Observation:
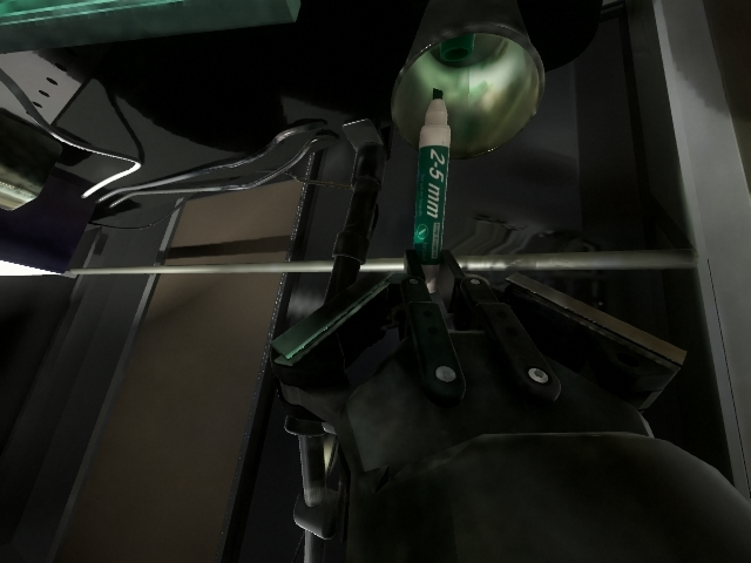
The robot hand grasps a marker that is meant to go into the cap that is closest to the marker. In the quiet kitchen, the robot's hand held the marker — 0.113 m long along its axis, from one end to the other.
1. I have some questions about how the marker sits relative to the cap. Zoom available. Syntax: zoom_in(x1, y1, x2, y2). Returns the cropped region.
zoom_in(380, 10, 510, 140)
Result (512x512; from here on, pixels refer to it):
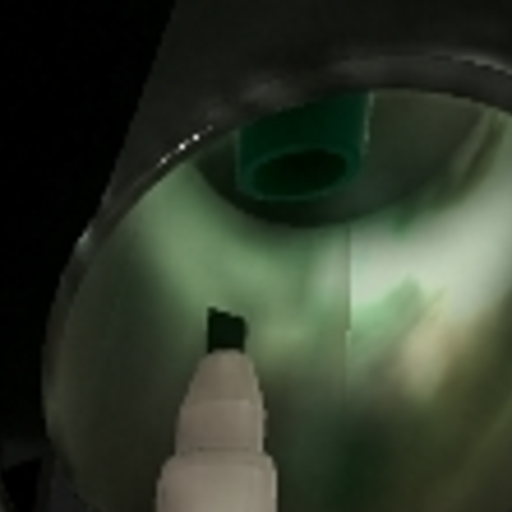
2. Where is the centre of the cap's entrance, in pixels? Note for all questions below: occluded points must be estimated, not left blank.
[298, 174]
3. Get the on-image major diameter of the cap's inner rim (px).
98
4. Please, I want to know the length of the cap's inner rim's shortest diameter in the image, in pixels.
43
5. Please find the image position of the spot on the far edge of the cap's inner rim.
[296, 195]
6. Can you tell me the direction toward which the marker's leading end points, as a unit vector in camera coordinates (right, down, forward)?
[0.03, -0.98, -0.21]
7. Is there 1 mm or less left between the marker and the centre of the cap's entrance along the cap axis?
no
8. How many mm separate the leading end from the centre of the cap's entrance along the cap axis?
14.4 mm
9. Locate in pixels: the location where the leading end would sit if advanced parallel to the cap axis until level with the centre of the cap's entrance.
[230, 181]
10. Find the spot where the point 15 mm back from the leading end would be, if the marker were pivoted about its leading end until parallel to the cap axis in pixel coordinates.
[217, 433]
